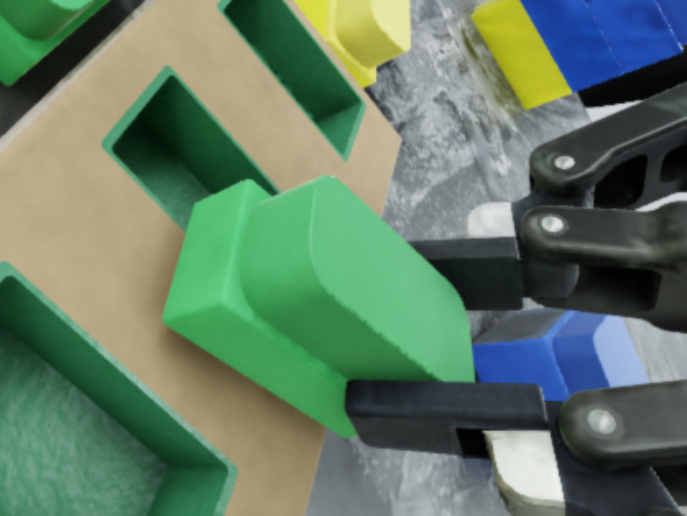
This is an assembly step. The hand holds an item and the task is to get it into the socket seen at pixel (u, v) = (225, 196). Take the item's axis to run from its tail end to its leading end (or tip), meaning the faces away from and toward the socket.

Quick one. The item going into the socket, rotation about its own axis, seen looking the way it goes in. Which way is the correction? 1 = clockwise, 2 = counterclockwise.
1
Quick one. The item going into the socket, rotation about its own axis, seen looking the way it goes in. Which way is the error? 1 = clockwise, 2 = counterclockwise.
2
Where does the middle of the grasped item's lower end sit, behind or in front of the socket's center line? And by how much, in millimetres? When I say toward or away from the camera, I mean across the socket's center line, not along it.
1.0 mm in front
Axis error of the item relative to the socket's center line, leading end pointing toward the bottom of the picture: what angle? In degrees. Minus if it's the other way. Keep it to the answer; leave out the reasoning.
3
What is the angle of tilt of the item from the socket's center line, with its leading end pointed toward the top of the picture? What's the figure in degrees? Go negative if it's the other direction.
-3
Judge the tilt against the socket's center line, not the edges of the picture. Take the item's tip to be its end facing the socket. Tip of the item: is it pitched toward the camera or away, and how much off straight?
Toward, 4°
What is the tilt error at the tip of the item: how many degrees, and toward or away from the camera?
4° toward the camera
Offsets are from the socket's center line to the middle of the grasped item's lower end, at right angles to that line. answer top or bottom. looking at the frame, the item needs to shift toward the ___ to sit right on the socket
top
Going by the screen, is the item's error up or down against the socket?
The error is down on the screen.
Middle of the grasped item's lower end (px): (271, 322)
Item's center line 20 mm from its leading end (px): (338, 304)
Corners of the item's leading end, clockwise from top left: (194, 201), (350, 322), (345, 440), (159, 322)
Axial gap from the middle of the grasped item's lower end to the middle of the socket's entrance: 4.0 mm
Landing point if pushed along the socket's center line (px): (259, 324)
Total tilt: 5°
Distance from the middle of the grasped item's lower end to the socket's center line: 32.7 mm
